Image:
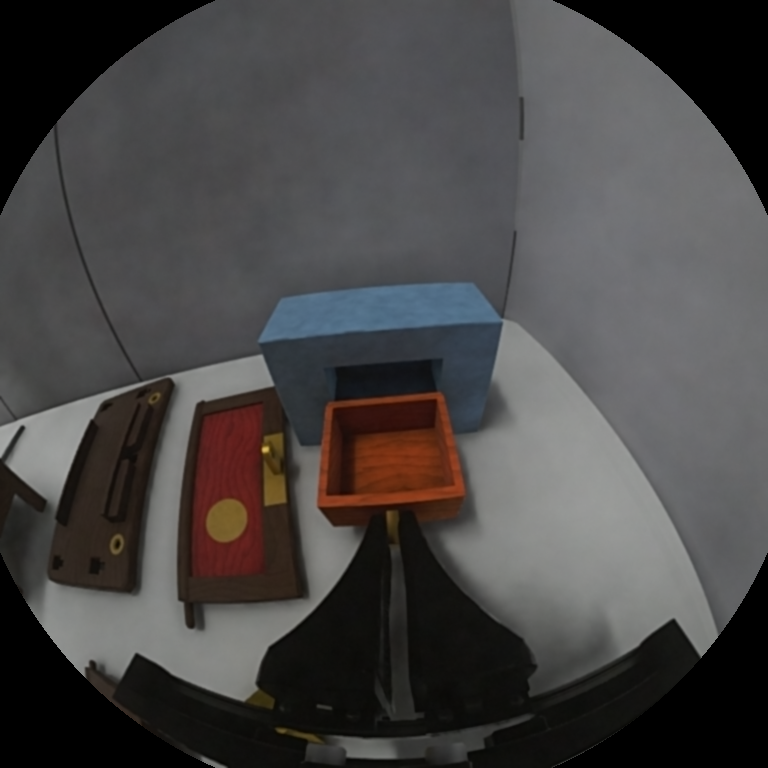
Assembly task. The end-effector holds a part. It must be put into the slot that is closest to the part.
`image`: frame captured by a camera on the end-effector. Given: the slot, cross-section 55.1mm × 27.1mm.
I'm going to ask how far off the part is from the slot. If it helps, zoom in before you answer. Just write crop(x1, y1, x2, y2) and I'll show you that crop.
crop(270, 280, 570, 580)
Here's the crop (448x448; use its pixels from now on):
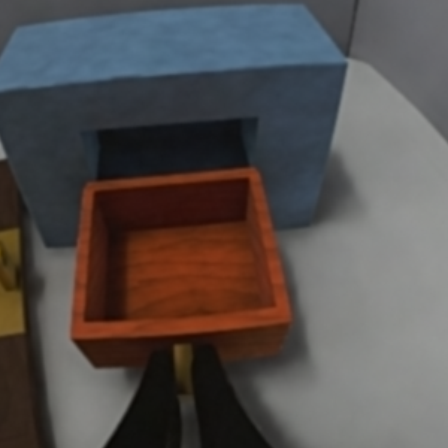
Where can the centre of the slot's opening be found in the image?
(171, 156)
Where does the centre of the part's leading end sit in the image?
(173, 199)
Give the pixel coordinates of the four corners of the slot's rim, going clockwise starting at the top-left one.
(79, 131), (258, 116), (253, 179), (95, 191)
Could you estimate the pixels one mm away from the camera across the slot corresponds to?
2.3
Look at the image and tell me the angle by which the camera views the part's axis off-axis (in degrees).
51
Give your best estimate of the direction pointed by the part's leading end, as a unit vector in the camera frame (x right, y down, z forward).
[-0.05, -0.71, 0.70]
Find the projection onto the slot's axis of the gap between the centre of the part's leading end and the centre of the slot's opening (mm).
9
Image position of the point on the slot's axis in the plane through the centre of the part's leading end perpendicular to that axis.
(173, 175)
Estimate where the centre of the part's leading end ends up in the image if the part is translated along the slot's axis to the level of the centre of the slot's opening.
(172, 180)
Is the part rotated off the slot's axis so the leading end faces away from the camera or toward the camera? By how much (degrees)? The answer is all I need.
3 degrees toward
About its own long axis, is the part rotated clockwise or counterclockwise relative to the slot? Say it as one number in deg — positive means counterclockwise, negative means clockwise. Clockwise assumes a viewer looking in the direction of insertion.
1
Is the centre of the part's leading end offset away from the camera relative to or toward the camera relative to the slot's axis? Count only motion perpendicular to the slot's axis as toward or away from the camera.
Away
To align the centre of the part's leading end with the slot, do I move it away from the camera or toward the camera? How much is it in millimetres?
11 mm toward
